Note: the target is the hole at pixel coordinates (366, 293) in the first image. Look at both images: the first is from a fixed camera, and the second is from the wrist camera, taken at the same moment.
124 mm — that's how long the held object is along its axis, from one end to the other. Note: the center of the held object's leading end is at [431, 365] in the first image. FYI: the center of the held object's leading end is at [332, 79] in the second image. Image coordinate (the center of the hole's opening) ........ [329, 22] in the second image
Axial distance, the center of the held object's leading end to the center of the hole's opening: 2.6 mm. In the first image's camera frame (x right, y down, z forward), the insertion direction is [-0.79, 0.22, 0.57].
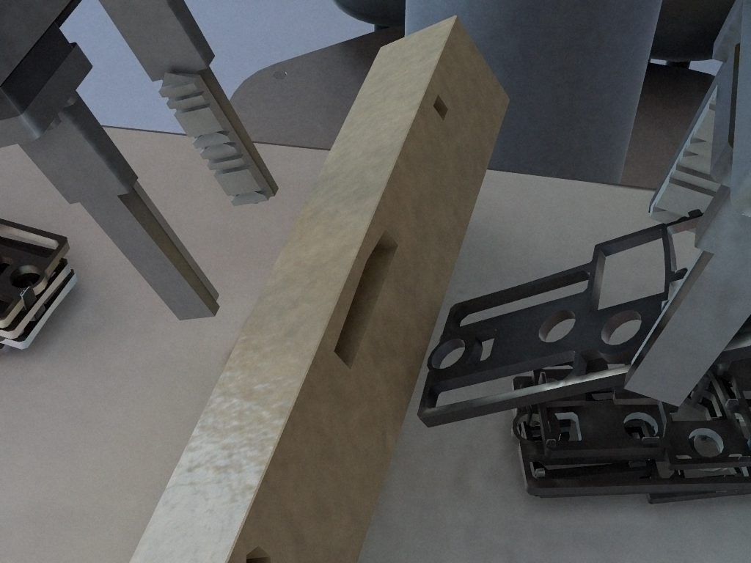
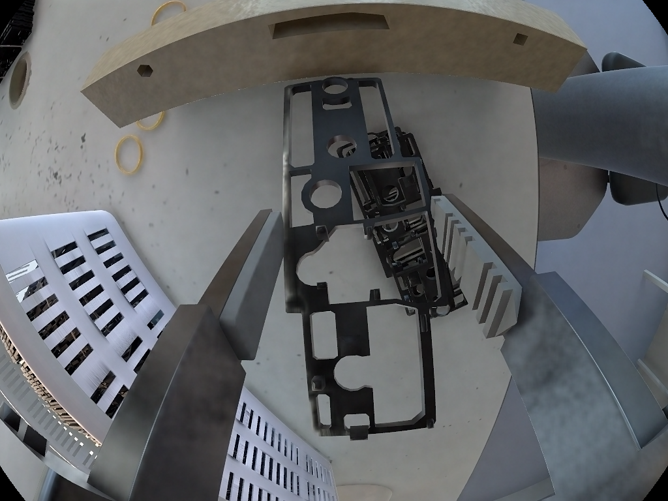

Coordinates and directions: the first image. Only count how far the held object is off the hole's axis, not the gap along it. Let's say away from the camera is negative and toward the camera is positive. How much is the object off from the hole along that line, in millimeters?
-16.4 mm
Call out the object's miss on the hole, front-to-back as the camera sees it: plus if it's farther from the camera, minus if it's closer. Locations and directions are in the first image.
+16.4 mm
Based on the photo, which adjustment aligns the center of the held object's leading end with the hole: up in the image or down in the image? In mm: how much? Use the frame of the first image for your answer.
Up, 20.9 mm
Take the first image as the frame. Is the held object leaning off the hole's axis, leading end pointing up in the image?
No
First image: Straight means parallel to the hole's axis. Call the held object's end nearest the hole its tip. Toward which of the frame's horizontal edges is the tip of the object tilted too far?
Toward the bottom edge
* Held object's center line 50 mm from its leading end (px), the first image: [609, 318]
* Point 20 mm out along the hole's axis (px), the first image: [434, 275]
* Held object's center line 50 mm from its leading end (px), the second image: [343, 181]
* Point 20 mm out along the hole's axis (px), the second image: [332, 52]
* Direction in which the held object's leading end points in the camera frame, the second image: [-0.08, -0.96, 0.27]
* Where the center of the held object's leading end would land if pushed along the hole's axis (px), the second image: [331, 76]
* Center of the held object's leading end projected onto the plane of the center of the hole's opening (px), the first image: [422, 367]
